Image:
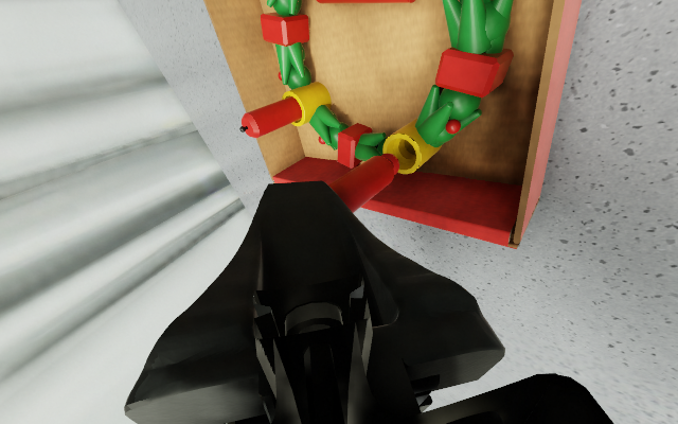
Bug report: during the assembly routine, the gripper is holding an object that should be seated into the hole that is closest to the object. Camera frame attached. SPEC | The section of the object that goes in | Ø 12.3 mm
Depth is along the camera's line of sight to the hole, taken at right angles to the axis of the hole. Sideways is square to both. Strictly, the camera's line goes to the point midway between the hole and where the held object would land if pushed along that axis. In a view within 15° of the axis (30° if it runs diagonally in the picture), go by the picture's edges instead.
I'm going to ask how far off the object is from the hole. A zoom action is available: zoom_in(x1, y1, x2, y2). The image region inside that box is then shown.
zoom_in(320, 110, 430, 220)
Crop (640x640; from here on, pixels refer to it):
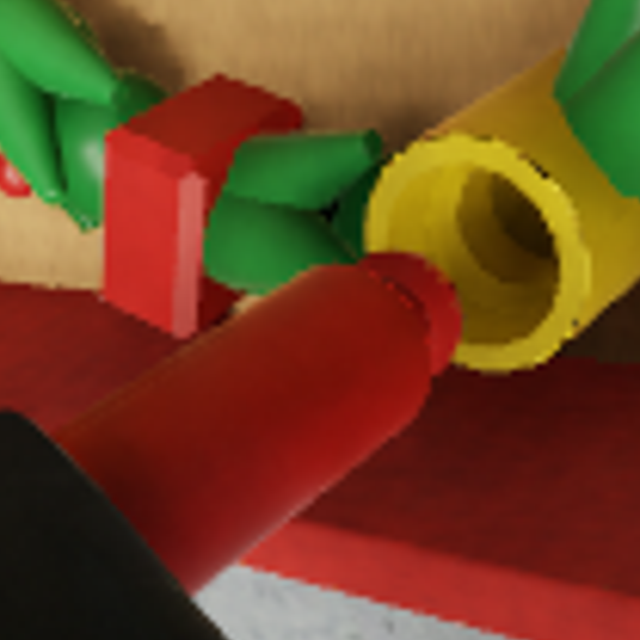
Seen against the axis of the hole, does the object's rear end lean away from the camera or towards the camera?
towards
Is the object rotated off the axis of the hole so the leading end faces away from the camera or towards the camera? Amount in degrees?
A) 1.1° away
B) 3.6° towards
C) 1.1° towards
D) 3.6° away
D
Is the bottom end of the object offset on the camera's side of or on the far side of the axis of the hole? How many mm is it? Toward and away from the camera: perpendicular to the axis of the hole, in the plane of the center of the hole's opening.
camera's side, 0.4 mm
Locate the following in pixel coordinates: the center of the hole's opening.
(470, 257)
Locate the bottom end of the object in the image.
(409, 308)
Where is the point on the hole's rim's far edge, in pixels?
(409, 304)
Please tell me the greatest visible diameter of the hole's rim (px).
195 px
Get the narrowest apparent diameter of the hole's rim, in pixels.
159 px
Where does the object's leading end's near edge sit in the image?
(455, 274)
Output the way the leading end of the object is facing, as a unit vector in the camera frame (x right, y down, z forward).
[0.63, -0.48, 0.61]
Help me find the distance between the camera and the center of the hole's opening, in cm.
15.5 cm
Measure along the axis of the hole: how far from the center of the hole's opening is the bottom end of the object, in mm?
11.5 mm
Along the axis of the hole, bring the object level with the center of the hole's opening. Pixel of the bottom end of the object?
(475, 258)
